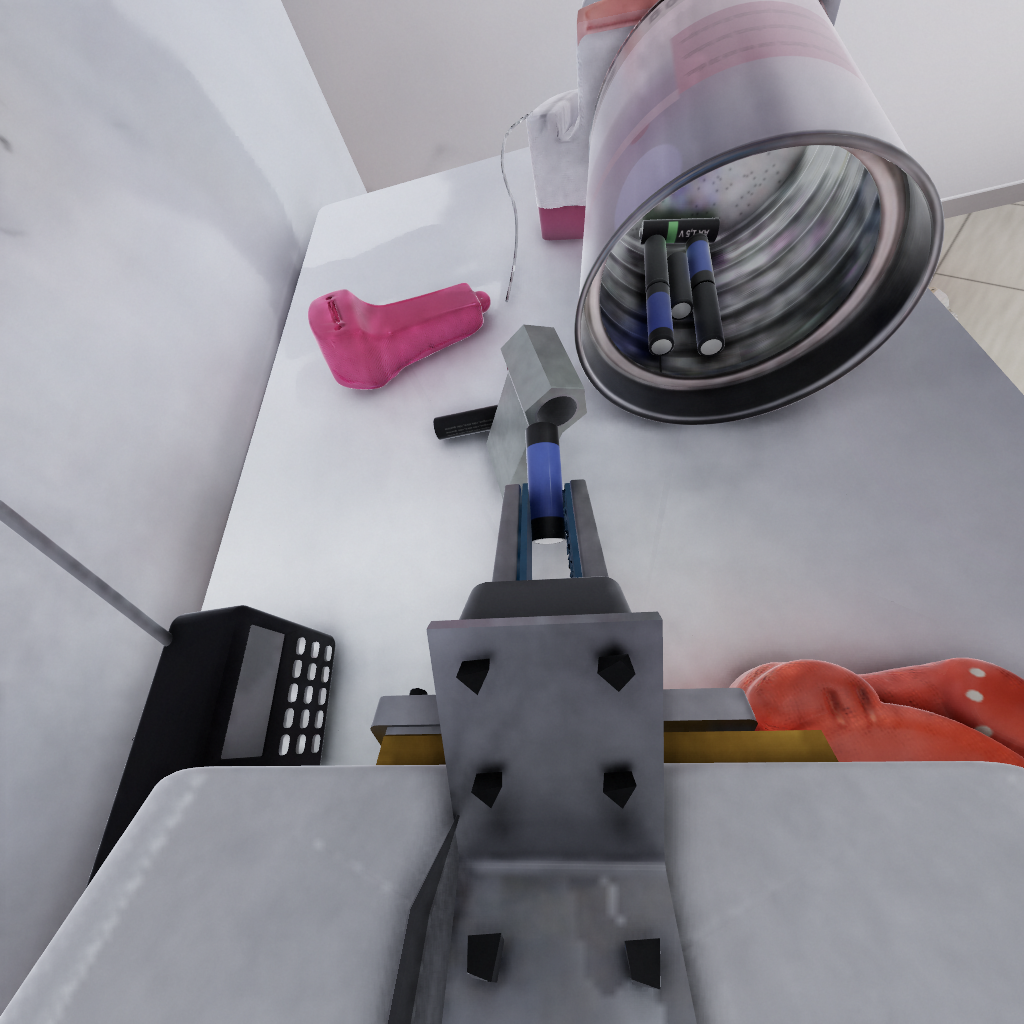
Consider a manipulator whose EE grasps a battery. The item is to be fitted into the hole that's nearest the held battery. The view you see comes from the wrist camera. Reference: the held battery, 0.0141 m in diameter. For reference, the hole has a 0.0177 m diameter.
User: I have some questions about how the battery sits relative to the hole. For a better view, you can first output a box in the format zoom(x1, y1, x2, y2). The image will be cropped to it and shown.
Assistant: zoom(490, 390, 660, 560)
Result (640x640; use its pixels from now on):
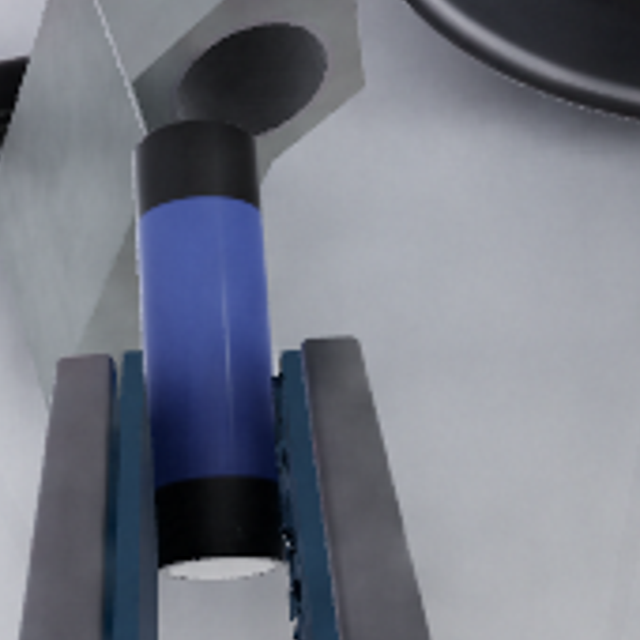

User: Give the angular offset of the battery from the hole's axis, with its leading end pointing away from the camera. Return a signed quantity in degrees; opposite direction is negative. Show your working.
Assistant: If it were straight, the battery would be seen about 51° from end-on
It's seen about 63° from end-on
Its rear end leans 63 - 51 = 12° away from the camera, so its leading end points towards the camera
So: -12

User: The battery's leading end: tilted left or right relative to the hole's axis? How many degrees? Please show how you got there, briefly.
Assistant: Leading end at (193, 135)
50 mm back along its center line: (221, 566)
If it were straight, that would be at (341, 505)
The difference has a component of 140.4 px left
At about 9.82 px/mm, that's 140.4 / 9.82 = 14.3 mm
Its rear end leans asin(14.3 / 50) = 17° that way, so its leading end points right
So: 17° right

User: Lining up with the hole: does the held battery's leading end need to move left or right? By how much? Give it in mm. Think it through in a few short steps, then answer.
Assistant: Leading end at (193, 135), hole at (251, 84)
Gap along the axis ≈ 1.5 mm
Pushed straight in, it lands at (190, 126)
Its miss has a component of 73.4 px left
Scale that way ≈ 8.93 px/mm
Offset = 73.4 / 8.93 = 8.2 mm
So: 8.2 mm right

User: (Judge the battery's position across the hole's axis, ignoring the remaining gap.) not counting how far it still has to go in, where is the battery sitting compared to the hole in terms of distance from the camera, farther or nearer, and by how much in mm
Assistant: farther, 2.3 mm

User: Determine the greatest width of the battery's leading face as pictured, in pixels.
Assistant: 118

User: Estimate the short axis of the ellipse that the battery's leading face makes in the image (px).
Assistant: 54

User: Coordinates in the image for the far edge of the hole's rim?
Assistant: (269, 131)

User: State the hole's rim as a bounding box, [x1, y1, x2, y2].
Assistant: [176, 23, 327, 140]

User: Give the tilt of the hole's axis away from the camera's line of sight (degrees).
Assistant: 50

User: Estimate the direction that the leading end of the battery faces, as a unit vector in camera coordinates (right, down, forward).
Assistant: [-0.04, -0.96, 0.26]

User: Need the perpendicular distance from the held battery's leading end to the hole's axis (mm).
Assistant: 8.5
